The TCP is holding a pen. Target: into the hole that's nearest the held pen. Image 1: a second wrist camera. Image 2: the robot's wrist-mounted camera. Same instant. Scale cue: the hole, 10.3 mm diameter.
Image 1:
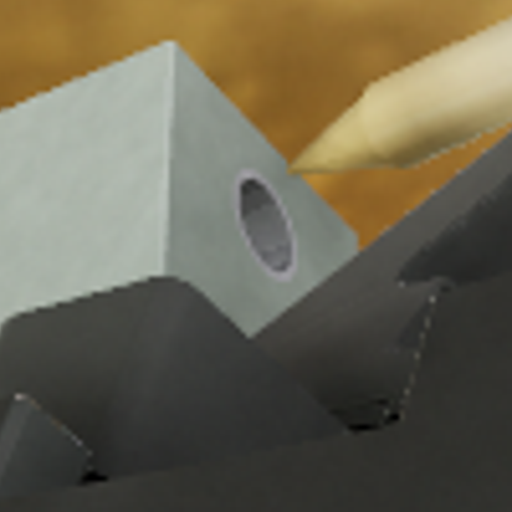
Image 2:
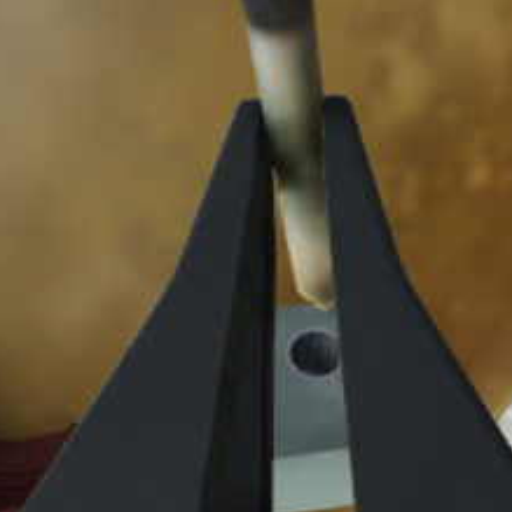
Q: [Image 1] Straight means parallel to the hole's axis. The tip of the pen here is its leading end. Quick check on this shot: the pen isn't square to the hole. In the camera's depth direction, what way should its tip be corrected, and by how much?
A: Toward the camera, 8°
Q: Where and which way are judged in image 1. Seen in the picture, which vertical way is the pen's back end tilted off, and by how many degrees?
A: Up, 2°
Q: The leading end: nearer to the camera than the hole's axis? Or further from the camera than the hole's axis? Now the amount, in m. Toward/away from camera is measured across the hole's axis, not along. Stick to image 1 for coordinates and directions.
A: 0.0091 m further
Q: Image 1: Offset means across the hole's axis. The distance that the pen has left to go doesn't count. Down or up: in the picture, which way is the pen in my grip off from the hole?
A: up
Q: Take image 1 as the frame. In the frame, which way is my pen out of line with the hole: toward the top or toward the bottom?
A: top
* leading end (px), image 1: (290, 171)
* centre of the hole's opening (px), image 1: (265, 225)
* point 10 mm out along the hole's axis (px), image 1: (351, 192)
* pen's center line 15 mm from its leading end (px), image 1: (404, 119)
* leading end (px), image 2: (326, 309)
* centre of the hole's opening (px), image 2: (316, 353)
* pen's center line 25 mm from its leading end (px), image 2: (316, 253)
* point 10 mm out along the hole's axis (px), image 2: (318, 330)
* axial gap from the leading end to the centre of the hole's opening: 0.0008 m
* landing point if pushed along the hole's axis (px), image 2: (325, 311)
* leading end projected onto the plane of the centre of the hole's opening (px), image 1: (283, 173)
